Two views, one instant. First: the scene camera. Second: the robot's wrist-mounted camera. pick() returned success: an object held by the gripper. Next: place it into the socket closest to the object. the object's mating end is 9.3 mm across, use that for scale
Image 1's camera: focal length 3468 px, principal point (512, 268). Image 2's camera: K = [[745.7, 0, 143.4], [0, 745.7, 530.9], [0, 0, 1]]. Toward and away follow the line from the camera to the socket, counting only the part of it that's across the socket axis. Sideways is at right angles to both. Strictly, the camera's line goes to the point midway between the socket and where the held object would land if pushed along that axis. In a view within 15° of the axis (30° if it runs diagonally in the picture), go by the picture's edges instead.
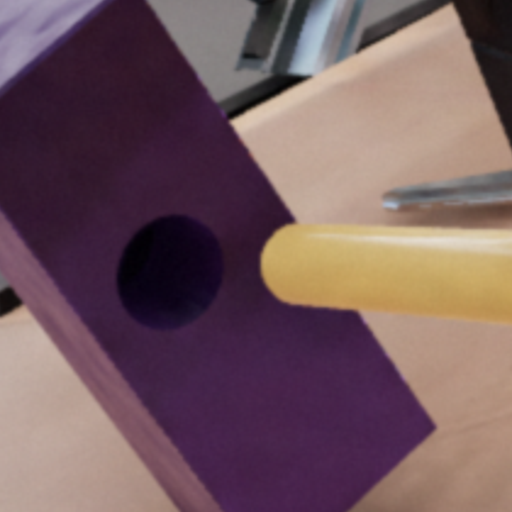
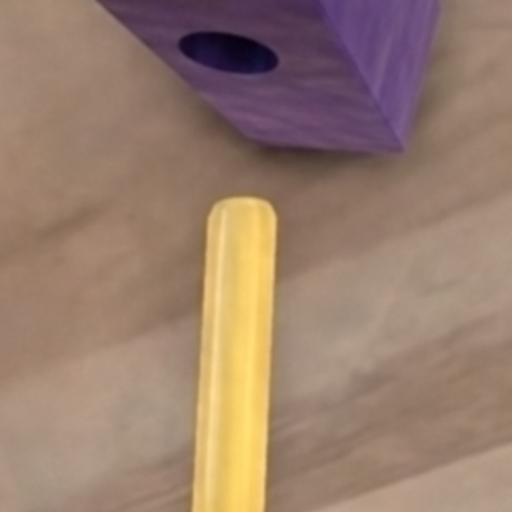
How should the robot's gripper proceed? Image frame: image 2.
Tilt the object's back end 8.8° left and 9.2° to the far side, pivoting on its leading end. Shift the object 6 mm left and 4 mm to the far side. Then slide it straight in.
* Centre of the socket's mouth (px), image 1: (170, 272)
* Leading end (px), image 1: (288, 263)
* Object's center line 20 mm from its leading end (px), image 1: (396, 270)
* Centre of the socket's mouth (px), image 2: (228, 54)
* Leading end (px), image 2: (242, 207)
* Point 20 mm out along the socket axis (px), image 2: (198, 211)
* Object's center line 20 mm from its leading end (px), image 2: (235, 358)
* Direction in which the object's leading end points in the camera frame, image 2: [0.04, -1.00, -0.09]
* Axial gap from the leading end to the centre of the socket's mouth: 19 mm
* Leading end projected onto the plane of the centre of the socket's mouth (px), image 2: (274, 50)
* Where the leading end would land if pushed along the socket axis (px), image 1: (209, 224)

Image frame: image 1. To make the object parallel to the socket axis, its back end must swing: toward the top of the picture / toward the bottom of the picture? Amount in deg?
12.7° down

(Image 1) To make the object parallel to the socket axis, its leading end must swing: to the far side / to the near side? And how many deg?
0.9° to the far side
